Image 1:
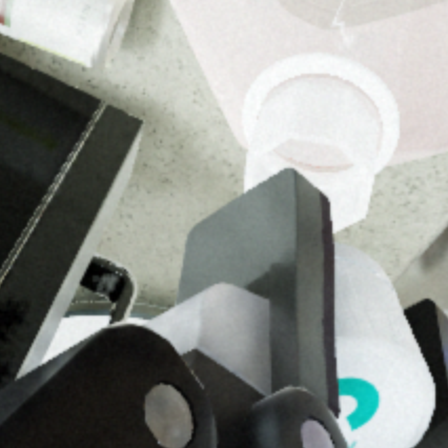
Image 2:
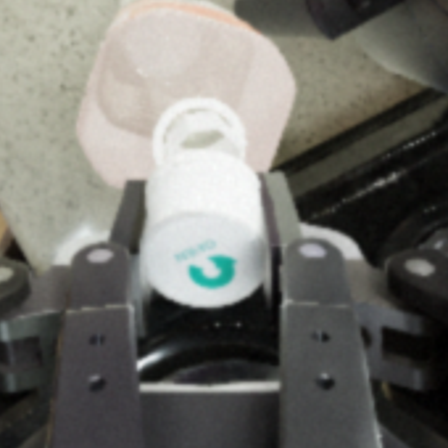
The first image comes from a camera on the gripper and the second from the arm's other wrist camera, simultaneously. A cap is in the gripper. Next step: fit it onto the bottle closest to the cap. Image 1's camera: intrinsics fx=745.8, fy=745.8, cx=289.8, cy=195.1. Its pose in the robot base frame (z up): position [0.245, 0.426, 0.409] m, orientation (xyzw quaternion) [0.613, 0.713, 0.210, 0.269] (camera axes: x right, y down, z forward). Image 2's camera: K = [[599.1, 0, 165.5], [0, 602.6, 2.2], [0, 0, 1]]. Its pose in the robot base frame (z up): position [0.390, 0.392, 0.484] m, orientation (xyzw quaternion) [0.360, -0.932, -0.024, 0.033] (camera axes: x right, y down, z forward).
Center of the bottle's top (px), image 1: [306, 187]
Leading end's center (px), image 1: [298, 320]
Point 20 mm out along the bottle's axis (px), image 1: [293, 263]
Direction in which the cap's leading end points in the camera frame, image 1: [-0.17, -0.52, 0.83]
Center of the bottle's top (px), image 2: [206, 163]
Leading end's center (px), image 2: [203, 197]
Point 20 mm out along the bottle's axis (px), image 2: [214, 187]
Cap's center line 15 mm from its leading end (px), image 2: [205, 240]
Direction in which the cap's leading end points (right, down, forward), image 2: [0.03, -0.37, 0.93]
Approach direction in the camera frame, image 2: [-0.04, -0.07, 1.00]
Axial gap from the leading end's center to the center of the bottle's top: 29.0 mm
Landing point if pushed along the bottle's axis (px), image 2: [193, 161]
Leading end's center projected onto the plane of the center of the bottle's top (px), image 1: [316, 203]
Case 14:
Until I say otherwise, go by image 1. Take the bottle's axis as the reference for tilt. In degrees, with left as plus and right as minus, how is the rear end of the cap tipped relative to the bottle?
-16.0°
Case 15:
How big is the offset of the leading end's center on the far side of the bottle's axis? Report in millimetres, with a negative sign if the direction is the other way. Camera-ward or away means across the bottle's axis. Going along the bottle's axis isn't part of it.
3.4
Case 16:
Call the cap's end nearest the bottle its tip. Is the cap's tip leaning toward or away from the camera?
It's leaning away from the camera.
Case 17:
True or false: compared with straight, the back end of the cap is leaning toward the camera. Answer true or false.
true
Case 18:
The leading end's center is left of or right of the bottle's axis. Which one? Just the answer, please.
Right
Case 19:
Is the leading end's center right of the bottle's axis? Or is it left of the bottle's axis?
Right
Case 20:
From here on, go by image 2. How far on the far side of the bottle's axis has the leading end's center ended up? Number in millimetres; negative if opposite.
-1.8
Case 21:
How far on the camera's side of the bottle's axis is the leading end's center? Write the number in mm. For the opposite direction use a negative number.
1.8
